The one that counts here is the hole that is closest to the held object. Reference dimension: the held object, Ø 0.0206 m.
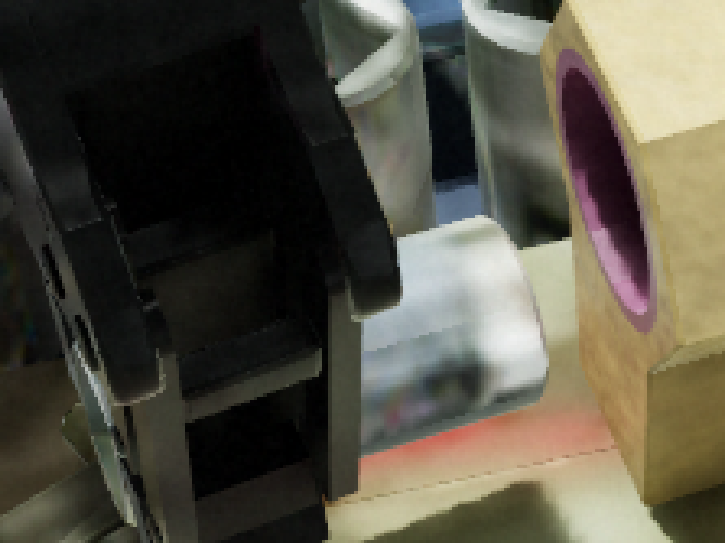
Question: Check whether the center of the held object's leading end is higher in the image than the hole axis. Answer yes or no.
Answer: no

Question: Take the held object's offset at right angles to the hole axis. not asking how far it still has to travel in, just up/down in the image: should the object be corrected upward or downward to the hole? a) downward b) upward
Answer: b

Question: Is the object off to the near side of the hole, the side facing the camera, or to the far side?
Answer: far

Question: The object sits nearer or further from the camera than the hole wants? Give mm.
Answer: Further, 7.7 mm.

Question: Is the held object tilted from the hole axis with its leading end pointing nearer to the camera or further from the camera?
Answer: further

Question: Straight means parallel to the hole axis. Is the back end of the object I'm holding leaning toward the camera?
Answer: Yes.

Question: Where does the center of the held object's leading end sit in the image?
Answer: (513, 307)

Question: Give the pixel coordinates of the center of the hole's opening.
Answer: (604, 191)

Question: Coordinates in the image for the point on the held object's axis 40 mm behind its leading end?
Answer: (148, 417)

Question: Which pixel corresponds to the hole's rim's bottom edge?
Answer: (640, 314)

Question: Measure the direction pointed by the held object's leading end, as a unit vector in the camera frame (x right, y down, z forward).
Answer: [0.92, -0.26, 0.30]

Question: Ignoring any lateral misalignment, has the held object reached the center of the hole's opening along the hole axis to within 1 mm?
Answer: no

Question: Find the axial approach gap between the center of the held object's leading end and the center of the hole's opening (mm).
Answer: 11.3 mm

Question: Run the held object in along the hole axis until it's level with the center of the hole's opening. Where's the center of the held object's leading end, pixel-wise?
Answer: (614, 278)

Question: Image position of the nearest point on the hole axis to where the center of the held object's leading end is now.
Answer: (501, 220)

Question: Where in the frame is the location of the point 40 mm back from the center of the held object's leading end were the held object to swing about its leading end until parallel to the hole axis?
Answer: (145, 415)
